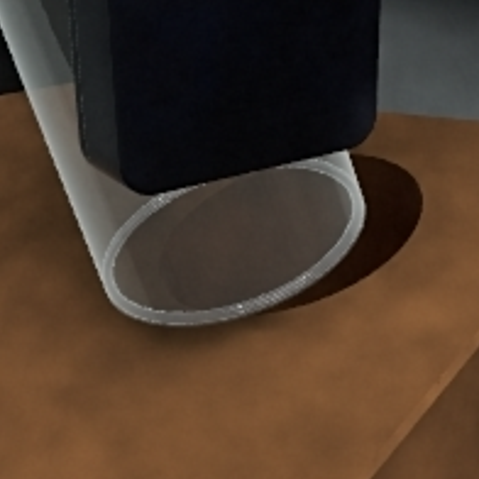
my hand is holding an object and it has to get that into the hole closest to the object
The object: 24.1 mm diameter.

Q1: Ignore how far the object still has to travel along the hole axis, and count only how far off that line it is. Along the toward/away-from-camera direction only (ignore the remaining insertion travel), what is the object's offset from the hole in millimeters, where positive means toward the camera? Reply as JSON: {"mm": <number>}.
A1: {"mm": 2.1}
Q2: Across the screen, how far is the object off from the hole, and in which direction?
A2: 5.0 mm to the left
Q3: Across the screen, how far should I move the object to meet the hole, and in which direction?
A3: 5.0 mm to the right
